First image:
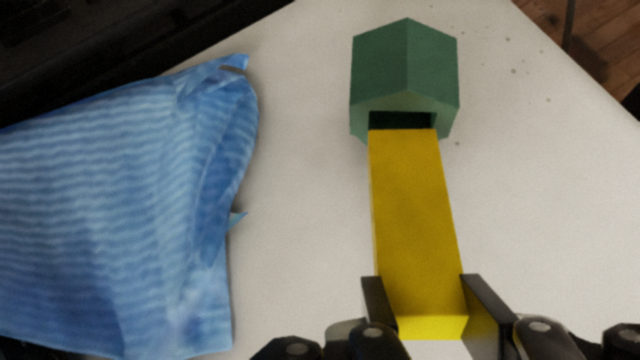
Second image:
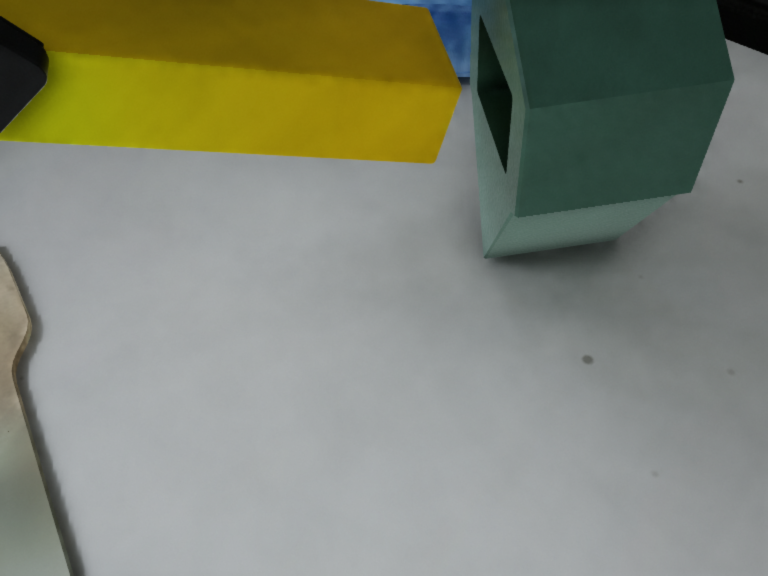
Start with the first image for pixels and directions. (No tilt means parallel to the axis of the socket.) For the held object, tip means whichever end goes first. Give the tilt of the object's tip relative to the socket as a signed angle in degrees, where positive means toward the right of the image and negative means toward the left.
-5°
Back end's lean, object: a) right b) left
a
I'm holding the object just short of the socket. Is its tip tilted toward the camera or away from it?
Away from the camera.
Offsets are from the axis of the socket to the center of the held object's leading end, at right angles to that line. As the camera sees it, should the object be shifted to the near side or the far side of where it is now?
the far side
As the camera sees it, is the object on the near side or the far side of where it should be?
the near side
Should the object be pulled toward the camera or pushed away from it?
pushed
